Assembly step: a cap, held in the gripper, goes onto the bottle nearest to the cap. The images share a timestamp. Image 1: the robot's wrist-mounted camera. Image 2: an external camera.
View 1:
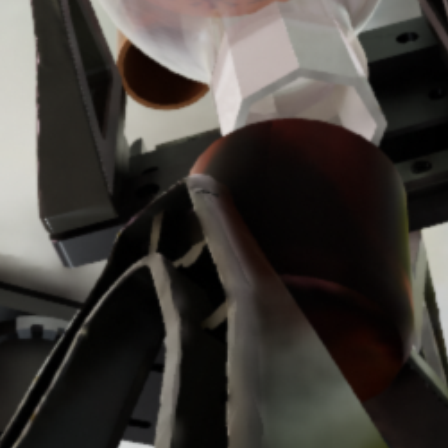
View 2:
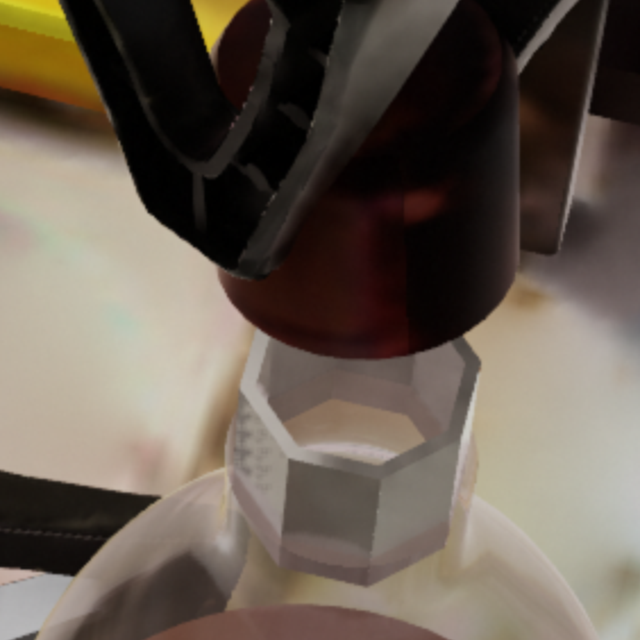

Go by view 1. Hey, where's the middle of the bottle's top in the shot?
(307, 137)
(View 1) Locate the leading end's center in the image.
(295, 206)
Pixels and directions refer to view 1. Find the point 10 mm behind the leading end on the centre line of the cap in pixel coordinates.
(292, 264)
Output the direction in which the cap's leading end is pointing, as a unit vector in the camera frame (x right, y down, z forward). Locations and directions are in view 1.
[0.00, -0.61, 0.79]
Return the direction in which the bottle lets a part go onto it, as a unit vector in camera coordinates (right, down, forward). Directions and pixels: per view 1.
[-0.21, -0.55, 0.81]
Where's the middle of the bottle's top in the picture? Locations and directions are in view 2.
(361, 375)
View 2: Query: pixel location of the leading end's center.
(367, 249)
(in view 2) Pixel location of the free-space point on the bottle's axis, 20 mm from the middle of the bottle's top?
(374, 256)
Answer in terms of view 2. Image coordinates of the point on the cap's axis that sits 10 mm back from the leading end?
(364, 170)
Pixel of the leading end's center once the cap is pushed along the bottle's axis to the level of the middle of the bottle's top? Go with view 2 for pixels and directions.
(357, 335)
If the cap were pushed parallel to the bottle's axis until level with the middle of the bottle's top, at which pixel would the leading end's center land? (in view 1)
(276, 141)
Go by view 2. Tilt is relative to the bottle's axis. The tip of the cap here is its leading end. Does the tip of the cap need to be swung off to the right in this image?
No.
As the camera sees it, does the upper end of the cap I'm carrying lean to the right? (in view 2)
No
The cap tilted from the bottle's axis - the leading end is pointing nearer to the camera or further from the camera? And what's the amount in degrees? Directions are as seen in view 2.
Nearer, 11.3°
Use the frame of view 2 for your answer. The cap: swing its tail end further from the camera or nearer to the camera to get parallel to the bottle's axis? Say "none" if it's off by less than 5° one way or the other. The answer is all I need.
Nearer
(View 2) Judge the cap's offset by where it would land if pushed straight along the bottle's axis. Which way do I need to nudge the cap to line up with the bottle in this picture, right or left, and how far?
Right, 0.8 mm
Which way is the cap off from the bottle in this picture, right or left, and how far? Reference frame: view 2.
Left, 0.8 mm
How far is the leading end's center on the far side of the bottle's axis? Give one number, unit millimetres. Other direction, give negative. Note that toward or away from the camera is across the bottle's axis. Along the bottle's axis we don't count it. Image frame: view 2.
4.2
